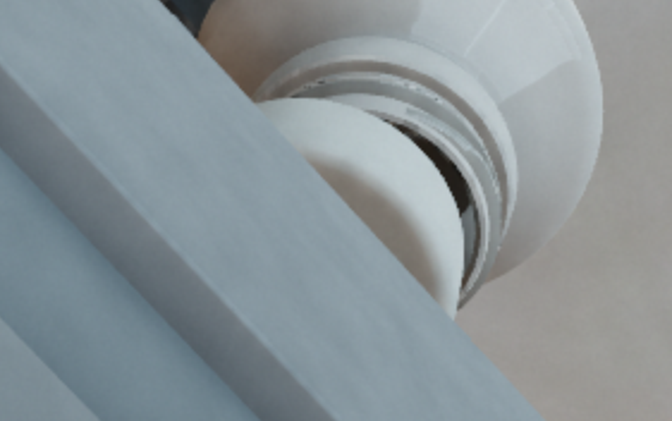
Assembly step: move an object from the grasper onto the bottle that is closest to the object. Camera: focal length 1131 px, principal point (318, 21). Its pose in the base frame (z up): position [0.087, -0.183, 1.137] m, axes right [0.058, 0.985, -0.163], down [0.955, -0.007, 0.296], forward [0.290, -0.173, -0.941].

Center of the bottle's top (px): (357, 228)
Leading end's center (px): (310, 240)
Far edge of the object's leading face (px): (271, 364)
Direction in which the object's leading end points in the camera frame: [0.18, -0.29, 0.94]
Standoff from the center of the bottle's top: 3.2 mm
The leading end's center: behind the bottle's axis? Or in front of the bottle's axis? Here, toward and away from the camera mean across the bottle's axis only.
Behind
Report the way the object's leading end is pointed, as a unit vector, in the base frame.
[0.01, 0.02, -1.00]
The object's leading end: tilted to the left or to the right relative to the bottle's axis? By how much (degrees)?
Right, 1 deg
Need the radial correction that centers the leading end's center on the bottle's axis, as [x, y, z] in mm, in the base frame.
[-0.2, 5.6, 0.0]
